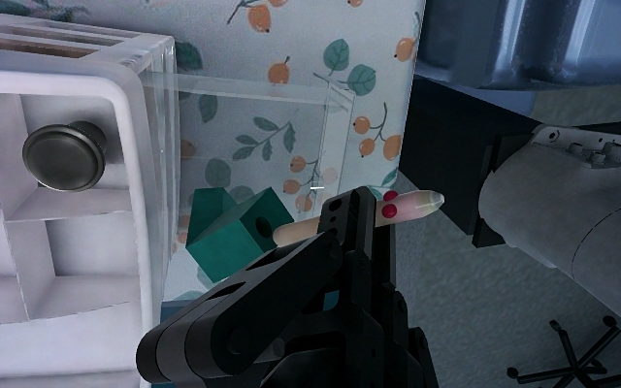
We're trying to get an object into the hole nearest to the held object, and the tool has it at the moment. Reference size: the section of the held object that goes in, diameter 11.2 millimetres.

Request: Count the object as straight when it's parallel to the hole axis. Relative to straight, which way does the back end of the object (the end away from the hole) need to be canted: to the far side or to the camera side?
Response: Far side

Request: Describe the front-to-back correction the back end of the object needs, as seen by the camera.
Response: Leaning away from the camera

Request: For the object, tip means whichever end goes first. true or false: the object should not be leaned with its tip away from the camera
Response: true

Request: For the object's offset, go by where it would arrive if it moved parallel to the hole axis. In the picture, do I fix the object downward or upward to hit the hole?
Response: Fix it upward in the picture.

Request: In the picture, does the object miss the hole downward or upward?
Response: It misses downward in the picture.

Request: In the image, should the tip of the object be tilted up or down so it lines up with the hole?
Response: down
